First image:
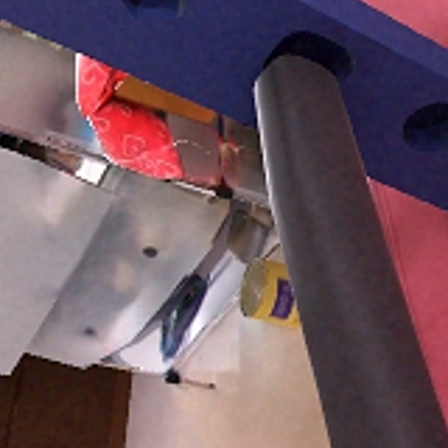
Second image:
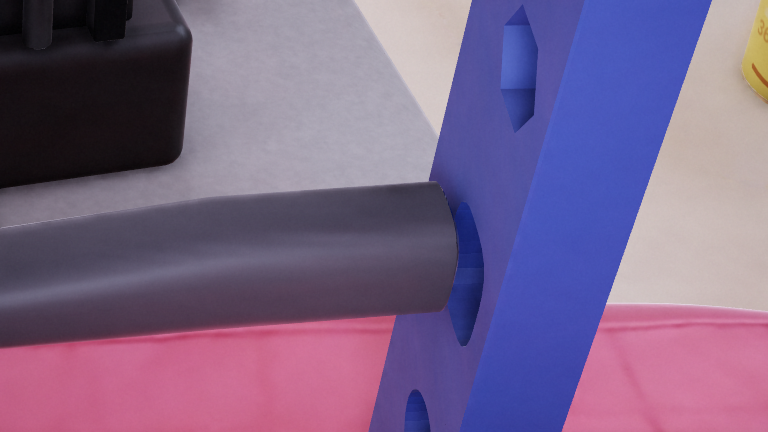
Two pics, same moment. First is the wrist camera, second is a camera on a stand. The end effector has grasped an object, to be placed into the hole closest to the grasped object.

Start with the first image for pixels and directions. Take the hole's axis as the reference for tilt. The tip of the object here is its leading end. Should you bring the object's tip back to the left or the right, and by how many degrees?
The right, 2°
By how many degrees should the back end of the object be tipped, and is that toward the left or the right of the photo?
2°, toward the left.
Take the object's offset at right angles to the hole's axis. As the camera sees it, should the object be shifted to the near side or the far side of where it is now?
the near side
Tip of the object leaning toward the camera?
No
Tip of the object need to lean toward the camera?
Yes
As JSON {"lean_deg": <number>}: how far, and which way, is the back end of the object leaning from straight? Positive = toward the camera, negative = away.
{"lean_deg": 3}
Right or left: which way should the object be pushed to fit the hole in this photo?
It should be pushed to the right.
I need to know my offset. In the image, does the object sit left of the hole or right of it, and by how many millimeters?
Left of it, 5.3 mm
